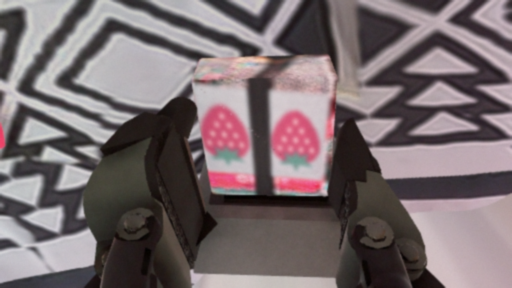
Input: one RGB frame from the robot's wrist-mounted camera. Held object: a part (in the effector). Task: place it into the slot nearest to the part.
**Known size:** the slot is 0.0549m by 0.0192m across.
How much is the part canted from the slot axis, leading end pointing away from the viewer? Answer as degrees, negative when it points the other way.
+8
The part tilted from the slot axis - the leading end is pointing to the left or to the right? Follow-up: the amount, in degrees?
0°
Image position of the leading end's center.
[270, 181]
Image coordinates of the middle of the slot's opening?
[278, 191]
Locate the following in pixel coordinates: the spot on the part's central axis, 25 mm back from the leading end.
[271, 139]
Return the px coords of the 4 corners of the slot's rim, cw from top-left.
[223, 178], [331, 181], [338, 206], [219, 202]
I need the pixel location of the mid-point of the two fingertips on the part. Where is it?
[267, 136]
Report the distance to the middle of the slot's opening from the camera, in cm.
16.2 cm
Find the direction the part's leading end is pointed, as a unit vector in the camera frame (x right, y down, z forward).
[-0.01, 0.79, 0.62]
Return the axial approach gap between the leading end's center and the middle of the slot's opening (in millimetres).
6.7
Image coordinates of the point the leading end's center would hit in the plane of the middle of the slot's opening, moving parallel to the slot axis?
[269, 193]
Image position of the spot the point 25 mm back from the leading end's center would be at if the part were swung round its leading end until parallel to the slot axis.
[272, 135]
